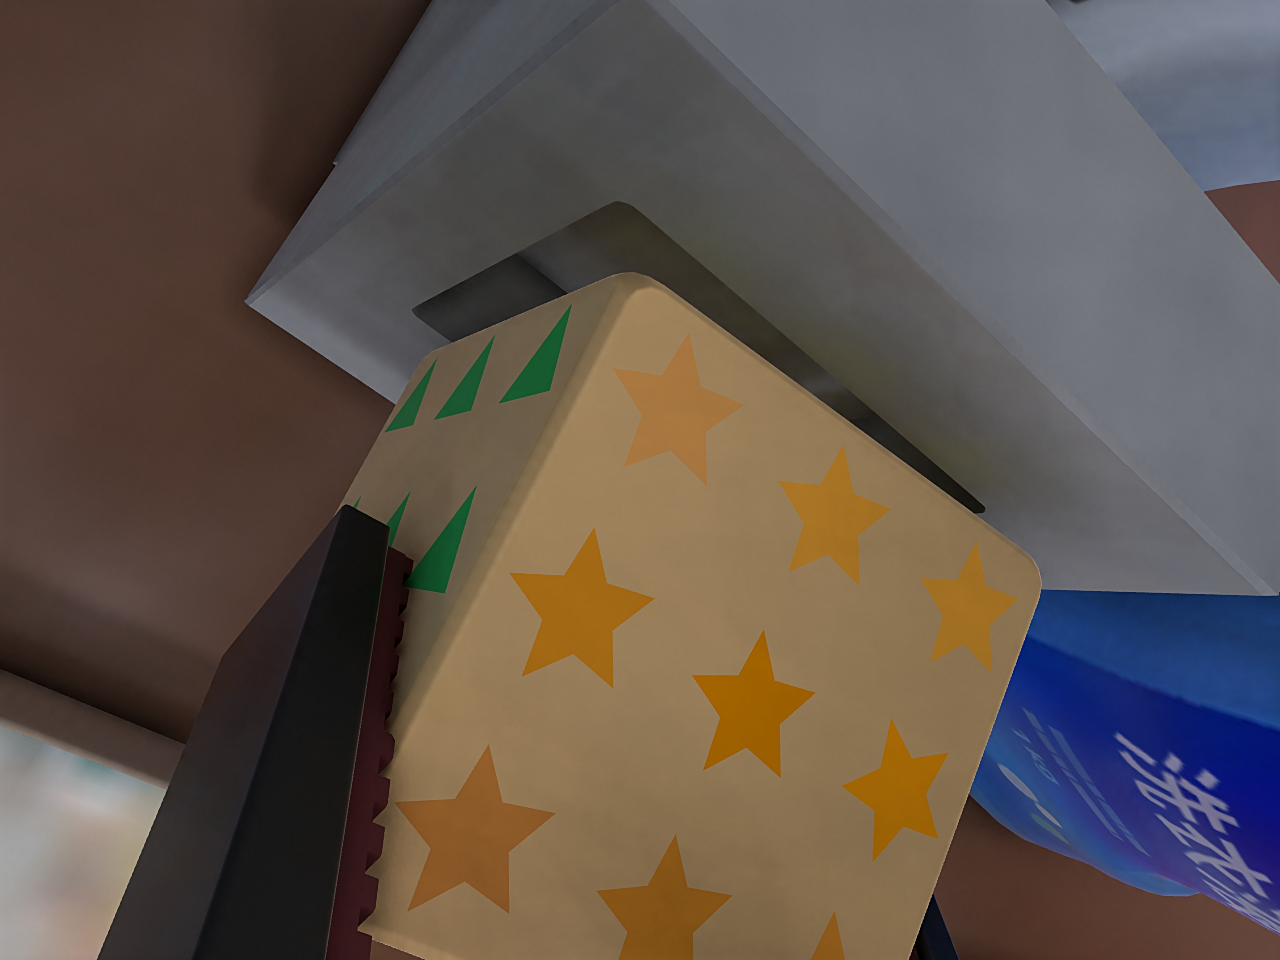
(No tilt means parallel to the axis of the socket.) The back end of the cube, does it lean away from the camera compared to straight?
Yes
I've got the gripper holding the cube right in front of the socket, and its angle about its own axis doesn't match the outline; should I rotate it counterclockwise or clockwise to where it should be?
Rotate it 2° clockwise.
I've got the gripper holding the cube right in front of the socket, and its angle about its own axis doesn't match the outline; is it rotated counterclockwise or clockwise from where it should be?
It's rotated 2° counterclockwise from where it should be.
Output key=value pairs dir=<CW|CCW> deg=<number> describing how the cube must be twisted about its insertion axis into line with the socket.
dir=CW deg=2
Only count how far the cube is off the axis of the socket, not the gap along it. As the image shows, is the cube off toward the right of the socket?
Yes
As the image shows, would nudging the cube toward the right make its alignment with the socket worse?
Yes
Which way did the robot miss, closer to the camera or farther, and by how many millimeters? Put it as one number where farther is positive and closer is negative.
-10 mm
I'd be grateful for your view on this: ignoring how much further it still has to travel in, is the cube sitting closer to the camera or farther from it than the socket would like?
closer
